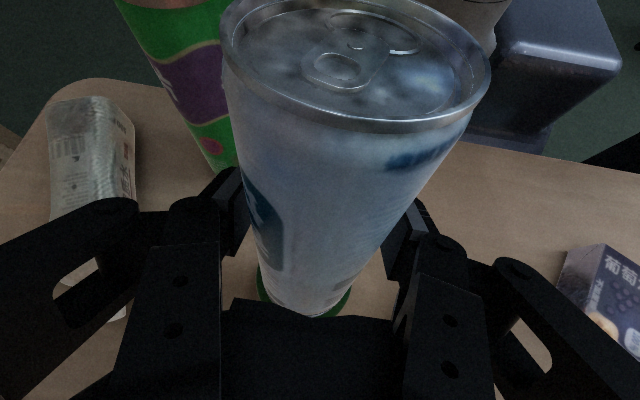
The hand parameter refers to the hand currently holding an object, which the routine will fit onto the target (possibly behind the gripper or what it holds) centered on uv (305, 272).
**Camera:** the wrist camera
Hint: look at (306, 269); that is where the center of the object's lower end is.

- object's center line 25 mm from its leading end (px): (310, 253)
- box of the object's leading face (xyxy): [261, 230, 349, 316]
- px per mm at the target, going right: 1.6
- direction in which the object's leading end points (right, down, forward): [-0.12, 0.55, 0.82]

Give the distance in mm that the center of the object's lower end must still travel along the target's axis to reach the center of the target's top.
Can't tell exactly when looking along the axis: probably 0 to 16 mm. A look from the side would help.
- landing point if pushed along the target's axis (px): (305, 271)
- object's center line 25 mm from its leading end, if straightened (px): (308, 262)

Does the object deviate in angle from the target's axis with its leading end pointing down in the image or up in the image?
down

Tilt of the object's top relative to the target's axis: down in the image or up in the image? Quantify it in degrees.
up, 12°

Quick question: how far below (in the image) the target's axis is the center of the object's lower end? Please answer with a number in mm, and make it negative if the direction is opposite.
-0.8

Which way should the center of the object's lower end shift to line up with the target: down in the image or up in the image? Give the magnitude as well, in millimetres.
down, 0.8 mm

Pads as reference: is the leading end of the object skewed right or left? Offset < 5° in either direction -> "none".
none

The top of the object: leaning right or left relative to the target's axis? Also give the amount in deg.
right, 1°
